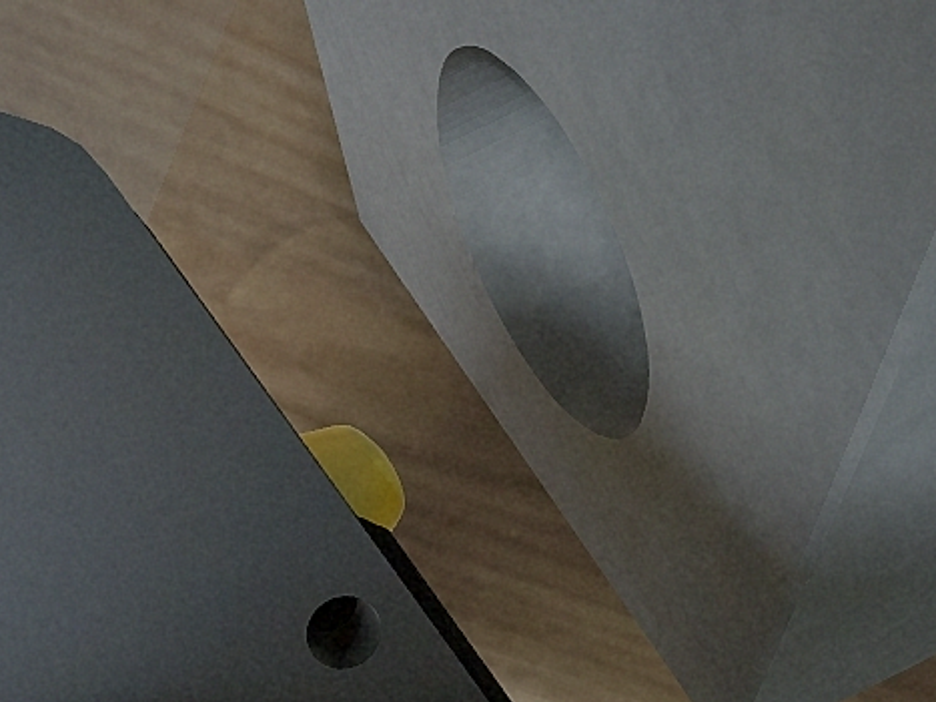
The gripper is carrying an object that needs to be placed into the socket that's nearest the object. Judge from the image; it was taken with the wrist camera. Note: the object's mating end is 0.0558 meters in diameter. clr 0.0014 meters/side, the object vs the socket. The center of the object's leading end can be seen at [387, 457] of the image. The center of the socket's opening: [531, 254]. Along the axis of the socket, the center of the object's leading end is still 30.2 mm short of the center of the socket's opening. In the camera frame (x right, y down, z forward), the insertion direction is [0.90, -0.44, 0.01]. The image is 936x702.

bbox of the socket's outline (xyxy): [437, 46, 648, 438]
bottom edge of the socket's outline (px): [618, 441]
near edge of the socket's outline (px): [602, 201]
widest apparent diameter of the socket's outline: 424 px
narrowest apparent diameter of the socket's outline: 142 px
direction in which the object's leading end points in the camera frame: [0.81, -0.58, -0.06]
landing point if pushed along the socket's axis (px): [568, 369]
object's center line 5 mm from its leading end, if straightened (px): [357, 472]
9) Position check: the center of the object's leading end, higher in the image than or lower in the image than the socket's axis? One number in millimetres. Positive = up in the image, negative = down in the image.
-17.5
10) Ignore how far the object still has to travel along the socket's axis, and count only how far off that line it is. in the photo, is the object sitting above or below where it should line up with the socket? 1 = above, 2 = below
2
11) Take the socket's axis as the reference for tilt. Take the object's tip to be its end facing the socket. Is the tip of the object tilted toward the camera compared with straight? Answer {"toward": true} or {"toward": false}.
{"toward": true}
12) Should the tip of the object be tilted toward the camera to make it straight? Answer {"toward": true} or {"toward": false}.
{"toward": false}
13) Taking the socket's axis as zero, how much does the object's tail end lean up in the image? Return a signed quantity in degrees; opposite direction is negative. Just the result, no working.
-10
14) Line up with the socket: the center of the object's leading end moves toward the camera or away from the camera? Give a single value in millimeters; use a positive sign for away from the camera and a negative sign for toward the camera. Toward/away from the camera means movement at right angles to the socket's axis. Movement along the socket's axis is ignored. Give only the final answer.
-6.7
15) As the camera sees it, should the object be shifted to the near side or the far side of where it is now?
the near side
